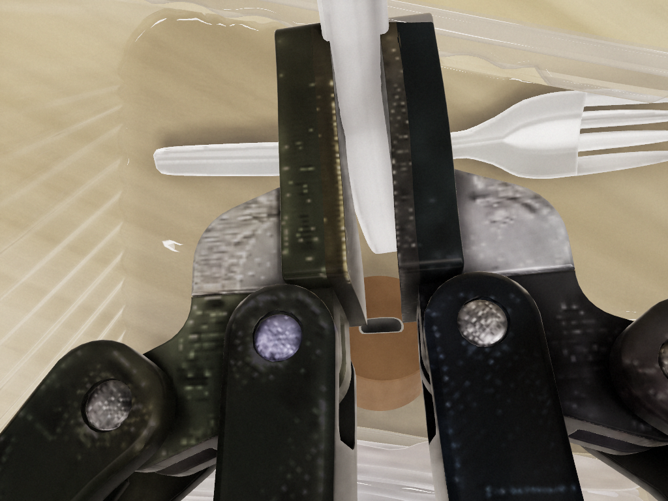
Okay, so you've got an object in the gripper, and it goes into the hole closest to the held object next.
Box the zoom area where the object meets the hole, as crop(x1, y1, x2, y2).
crop(250, 120, 540, 410)
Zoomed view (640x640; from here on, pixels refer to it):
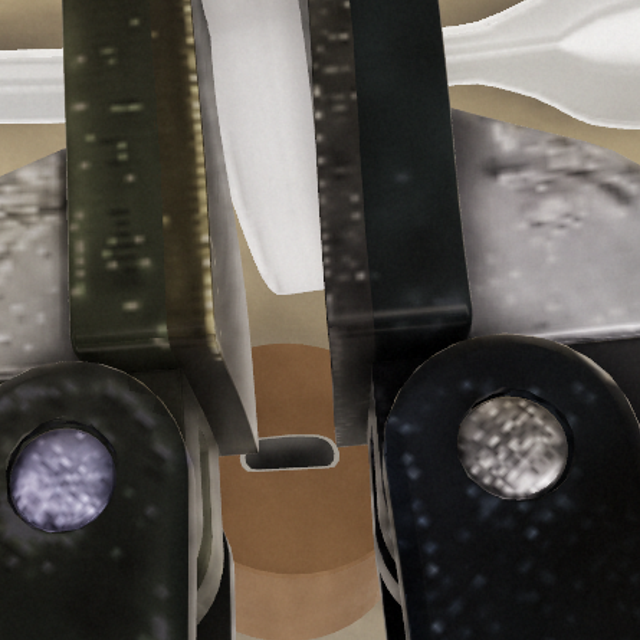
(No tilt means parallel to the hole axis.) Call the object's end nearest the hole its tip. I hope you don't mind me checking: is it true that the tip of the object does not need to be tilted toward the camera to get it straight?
No
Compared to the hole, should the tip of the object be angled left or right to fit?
Left.
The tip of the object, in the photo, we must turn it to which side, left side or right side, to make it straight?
left
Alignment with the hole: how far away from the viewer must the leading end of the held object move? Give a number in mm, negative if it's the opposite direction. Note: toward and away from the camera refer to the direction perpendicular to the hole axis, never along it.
-1
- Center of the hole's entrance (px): [289, 452]
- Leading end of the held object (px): [307, 287]
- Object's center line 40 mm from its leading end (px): [263, 81]
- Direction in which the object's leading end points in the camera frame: [0.17, 0.42, 0.89]
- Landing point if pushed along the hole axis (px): [292, 448]
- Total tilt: 14 degrees
